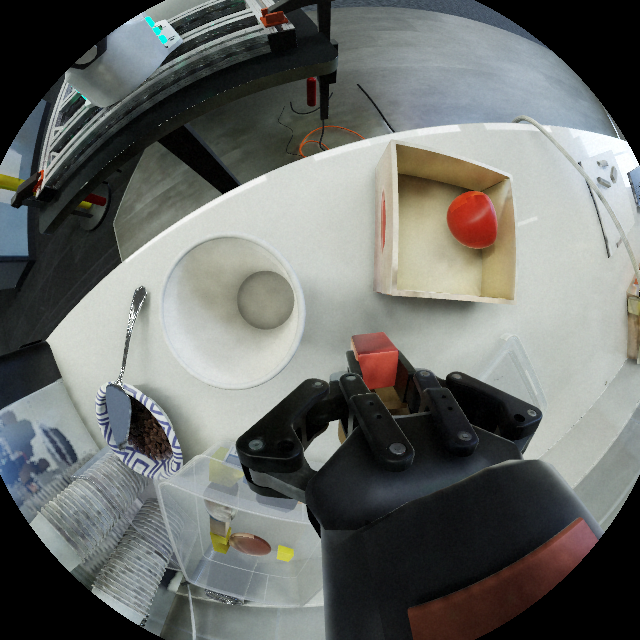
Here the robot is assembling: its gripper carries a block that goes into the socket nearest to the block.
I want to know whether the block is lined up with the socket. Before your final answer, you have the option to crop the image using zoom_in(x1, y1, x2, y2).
zoom_in(280, 290, 480, 490)
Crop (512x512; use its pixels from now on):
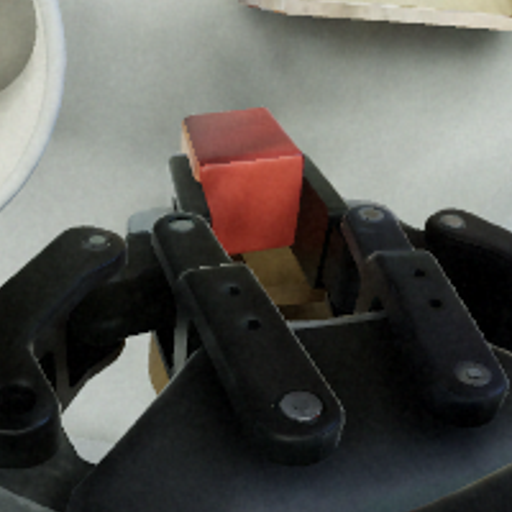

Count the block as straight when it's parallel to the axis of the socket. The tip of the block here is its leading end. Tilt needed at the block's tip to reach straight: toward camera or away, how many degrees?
Toward, 8°

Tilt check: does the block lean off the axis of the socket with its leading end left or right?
Right

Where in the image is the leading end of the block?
[236, 223]

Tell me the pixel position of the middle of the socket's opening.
[303, 266]

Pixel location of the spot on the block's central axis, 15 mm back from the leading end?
[237, 175]

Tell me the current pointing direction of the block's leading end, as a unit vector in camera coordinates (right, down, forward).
[0.06, 0.96, 0.27]

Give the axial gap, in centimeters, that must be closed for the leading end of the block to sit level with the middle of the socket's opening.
1.14 cm

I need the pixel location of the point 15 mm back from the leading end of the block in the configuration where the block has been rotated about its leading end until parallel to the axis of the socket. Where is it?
[240, 172]

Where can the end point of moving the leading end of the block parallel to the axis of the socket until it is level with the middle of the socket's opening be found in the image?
[232, 259]
